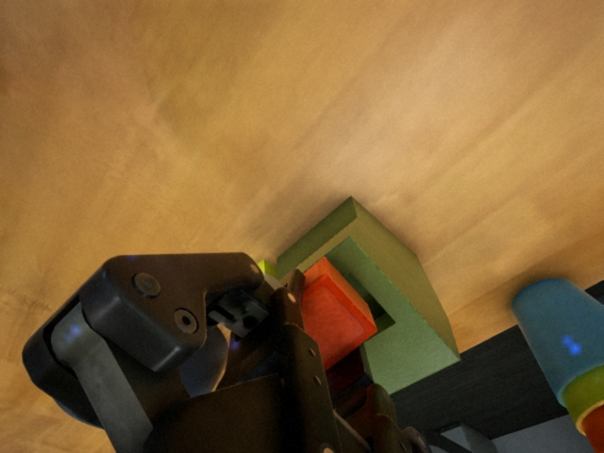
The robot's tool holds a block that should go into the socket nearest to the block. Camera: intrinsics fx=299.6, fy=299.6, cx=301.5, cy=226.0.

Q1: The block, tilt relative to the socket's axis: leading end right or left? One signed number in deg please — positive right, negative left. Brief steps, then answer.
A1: Leading end at [320, 301]
20 mm back along its center line: [321, 318]
If it were straight, that would be at [311, 322]
The difference has a component of 8.2 px right
At about 2.06 px/mm, that's 8.2 / 2.06 = 4.0 mm
Its back end leans asin(4.0 / 20) = 12° that way, so its leading end points left
Final answer: -12

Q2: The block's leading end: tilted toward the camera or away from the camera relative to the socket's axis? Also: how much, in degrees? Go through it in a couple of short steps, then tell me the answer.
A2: Leading end at [320, 301]
20 mm back along its center line: [321, 318]
If it were straight, that would be at [311, 322]
The difference has a component of 6.3 px toward the camera
At about 1.71 px/mm, that's 6.3 / 1.71 = 3.7 mm
Its back end leans asin(3.7 / 20) = 11° that way, so its leading end points away from the camera
Final answer: 11° away

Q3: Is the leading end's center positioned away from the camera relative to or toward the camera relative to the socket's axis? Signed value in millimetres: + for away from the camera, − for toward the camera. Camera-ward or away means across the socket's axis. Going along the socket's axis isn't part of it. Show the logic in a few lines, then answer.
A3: Leading end at [320, 301], socket at [347, 314]
Gap along the axis ≈ 9.7 mm
Pushed straight in, it lands at [323, 293]
Its miss has a component of 12.1 px toward the camera
Scale that way ≈ 1.48 px/mm
Offset = 12.1 / 1.48 = 8.2 mm
Final answer: -8.2
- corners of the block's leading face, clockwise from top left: [273, 298], [324, 255], [368, 304], [316, 345]
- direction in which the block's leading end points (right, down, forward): [0.04, -0.16, 0.99]
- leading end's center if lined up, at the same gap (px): [344, 324]
